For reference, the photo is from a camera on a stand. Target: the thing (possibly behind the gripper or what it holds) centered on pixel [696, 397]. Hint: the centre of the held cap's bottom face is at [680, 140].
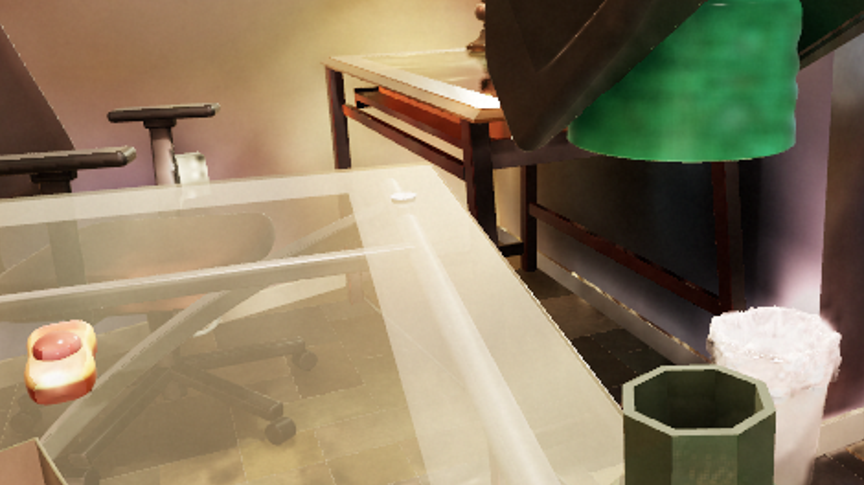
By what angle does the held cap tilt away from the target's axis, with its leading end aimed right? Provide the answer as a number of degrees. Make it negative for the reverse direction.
-1.4

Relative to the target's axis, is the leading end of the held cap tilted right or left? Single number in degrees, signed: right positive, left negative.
-1.4

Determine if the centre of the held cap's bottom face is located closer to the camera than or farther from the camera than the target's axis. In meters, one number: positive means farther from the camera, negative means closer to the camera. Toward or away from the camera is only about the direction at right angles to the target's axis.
-0.0022

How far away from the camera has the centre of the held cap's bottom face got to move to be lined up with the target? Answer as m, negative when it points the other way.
0.0022

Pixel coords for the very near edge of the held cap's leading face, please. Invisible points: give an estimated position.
[678, 162]

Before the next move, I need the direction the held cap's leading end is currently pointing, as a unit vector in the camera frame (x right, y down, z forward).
[-0.01, 0.95, 0.30]

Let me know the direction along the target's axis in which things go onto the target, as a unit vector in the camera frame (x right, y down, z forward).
[0.02, 0.95, 0.31]

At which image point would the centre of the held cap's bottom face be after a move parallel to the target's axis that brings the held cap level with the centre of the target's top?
[678, 405]
